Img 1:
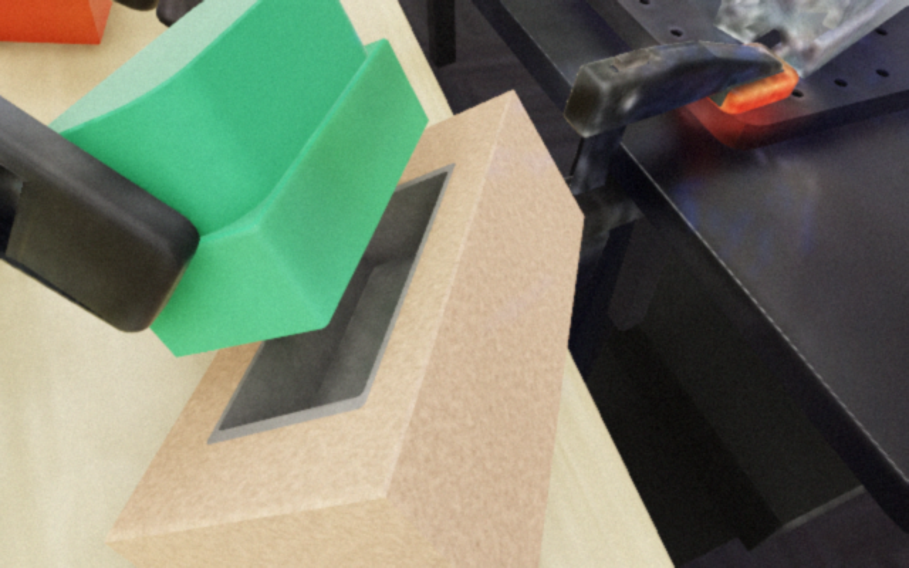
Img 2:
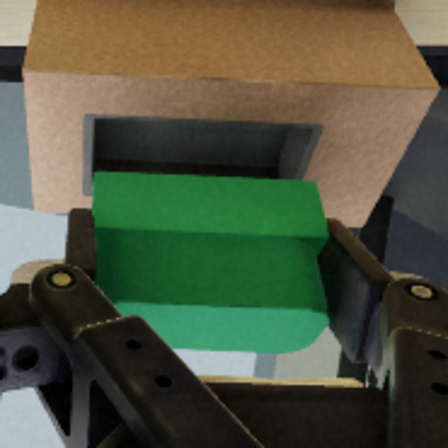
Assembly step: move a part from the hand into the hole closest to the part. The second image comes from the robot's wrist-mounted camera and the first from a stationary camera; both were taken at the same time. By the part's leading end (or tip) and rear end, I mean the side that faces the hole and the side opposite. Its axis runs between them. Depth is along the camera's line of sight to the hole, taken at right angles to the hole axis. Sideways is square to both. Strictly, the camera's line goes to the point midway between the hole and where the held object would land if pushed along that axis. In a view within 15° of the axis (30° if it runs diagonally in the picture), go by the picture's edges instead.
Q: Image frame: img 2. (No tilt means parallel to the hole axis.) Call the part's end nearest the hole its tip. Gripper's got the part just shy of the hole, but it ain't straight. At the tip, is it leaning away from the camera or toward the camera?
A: Toward
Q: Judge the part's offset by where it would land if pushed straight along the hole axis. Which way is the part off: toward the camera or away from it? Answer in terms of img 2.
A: Away from the camera, 4.2 mm.
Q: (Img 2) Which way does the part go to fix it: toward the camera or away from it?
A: Toward the camera, 4.2 mm.
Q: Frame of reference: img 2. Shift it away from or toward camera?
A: Toward
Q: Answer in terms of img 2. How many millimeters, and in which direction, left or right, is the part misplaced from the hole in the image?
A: 0.9 mm, left
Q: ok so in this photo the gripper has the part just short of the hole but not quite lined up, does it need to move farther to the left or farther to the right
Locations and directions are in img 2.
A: farther to the right
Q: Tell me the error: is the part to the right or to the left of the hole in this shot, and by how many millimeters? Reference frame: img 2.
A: To the left, 0.9 millimeters
